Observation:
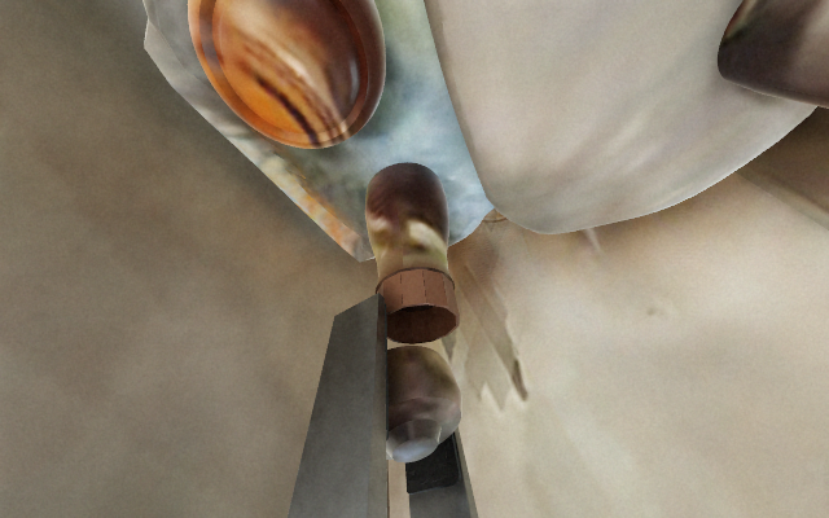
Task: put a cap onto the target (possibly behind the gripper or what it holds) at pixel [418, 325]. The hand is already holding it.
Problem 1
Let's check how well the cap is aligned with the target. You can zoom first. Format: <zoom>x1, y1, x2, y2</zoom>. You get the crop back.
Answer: <zoom>300, 268, 550, 518</zoom>
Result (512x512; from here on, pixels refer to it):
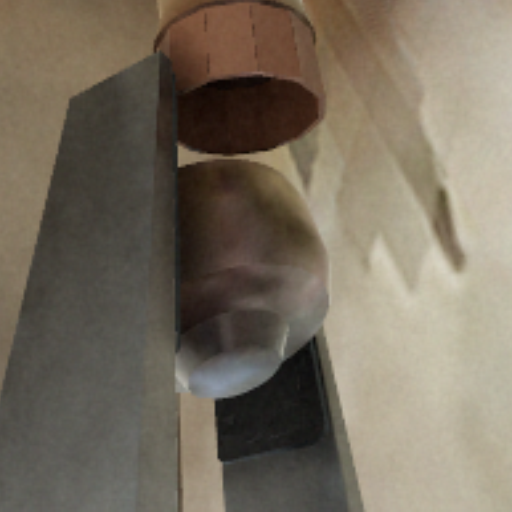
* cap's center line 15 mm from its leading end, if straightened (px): (207, 316)
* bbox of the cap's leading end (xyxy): [97, 157, 301, 294]

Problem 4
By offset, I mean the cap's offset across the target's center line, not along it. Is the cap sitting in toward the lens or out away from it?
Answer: out
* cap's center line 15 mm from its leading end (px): (219, 305)
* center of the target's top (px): (242, 117)
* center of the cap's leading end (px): (203, 231)
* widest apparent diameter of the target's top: 170 px
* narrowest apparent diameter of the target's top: 82 px
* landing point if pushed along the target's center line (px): (198, 136)

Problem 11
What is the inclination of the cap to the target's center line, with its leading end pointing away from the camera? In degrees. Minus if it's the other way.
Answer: 16
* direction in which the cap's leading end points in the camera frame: [-0.24, -0.51, 0.83]

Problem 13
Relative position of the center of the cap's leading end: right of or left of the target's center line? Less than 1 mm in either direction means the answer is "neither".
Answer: left
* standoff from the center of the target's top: 20.4 mm

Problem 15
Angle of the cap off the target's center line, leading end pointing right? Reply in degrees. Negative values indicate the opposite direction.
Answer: -9

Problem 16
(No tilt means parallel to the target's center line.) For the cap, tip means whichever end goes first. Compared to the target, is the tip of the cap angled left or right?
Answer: Left.
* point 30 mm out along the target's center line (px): (258, 268)
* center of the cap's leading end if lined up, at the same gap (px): (252, 214)
